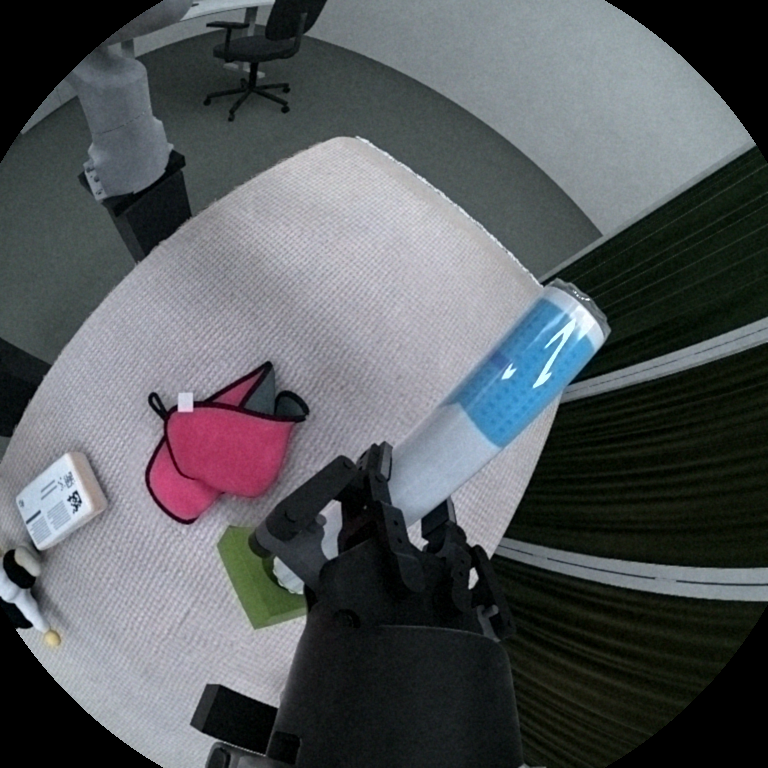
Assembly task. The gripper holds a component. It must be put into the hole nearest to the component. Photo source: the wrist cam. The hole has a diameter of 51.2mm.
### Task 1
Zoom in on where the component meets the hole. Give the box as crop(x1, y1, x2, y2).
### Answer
crop(220, 460, 450, 690)
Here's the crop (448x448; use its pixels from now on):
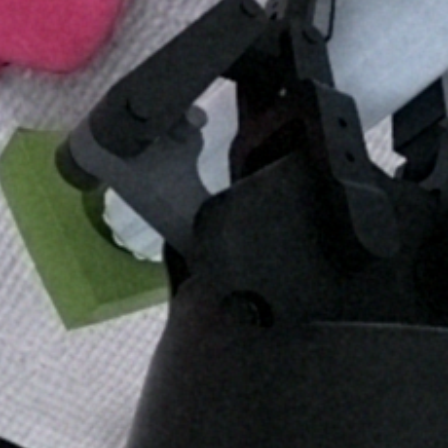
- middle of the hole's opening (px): (130, 210)
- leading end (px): (146, 218)
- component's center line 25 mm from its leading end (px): (173, 199)
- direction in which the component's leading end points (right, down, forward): [-0.64, 0.71, 0.29]
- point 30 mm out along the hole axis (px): (162, 178)
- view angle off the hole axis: 44°
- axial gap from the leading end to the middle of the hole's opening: 5.0 mm
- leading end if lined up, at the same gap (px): (135, 205)
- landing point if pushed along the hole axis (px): (141, 223)
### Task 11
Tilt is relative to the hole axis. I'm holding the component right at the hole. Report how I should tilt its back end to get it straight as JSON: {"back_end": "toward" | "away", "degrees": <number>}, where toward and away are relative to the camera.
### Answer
{"back_end": "away", "degrees": 9}
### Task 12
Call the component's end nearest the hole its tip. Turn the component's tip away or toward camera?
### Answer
toward
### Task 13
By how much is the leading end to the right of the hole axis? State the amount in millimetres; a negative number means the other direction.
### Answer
7.9
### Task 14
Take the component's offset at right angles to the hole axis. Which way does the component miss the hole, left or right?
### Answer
right
